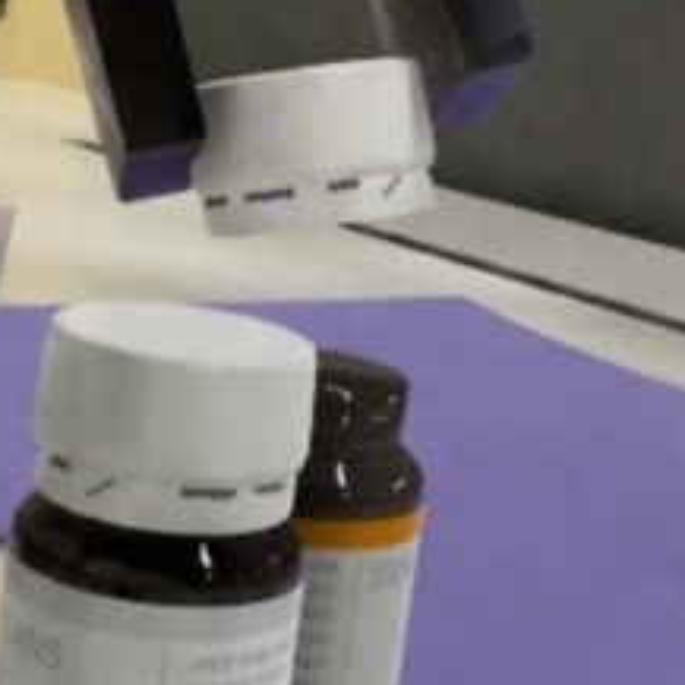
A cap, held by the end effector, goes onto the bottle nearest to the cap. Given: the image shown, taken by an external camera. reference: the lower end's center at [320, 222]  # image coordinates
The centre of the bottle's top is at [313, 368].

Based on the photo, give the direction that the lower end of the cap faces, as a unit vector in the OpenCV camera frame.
[0.14, 0.99, 0.07]

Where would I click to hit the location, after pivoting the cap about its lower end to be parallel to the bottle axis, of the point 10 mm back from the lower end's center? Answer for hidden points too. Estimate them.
[335, 113]

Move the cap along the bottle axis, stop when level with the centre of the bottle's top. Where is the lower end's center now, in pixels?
[299, 376]

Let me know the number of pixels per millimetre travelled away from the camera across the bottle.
2.3

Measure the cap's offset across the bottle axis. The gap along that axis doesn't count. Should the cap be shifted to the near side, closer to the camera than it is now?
No

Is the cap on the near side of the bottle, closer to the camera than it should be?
Yes

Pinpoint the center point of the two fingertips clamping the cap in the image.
[310, 138]

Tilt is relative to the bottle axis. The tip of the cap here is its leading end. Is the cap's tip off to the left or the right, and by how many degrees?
The right, 15°

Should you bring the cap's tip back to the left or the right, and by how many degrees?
The left, 15°

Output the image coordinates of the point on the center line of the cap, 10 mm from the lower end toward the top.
[305, 112]

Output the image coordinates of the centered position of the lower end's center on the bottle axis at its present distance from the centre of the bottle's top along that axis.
[333, 218]

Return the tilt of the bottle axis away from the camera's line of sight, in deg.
78

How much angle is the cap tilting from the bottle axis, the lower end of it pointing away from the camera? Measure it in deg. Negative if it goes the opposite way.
-5
